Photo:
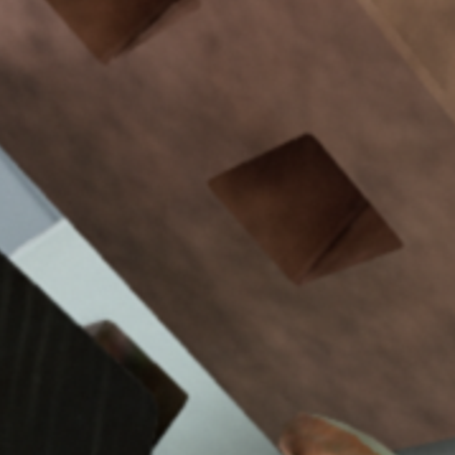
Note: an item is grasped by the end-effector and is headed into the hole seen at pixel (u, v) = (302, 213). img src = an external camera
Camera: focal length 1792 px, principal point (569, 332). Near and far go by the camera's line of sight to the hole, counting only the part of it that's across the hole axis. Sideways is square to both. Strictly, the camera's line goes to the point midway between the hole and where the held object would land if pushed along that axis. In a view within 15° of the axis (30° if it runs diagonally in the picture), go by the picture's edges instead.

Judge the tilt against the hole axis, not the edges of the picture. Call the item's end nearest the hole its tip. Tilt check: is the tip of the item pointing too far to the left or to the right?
left
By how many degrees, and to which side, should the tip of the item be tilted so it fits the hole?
4° to the right
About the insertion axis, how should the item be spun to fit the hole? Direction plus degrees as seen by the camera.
CCW 3°
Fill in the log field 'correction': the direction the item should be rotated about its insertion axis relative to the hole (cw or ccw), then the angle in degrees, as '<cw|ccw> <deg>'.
ccw 3
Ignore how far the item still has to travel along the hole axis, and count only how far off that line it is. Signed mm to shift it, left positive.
-2.8 mm
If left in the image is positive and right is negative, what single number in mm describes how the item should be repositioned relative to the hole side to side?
-2.8 mm
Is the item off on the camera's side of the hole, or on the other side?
the other side
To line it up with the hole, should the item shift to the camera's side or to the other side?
the camera's side
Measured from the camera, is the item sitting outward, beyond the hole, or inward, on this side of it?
Outward
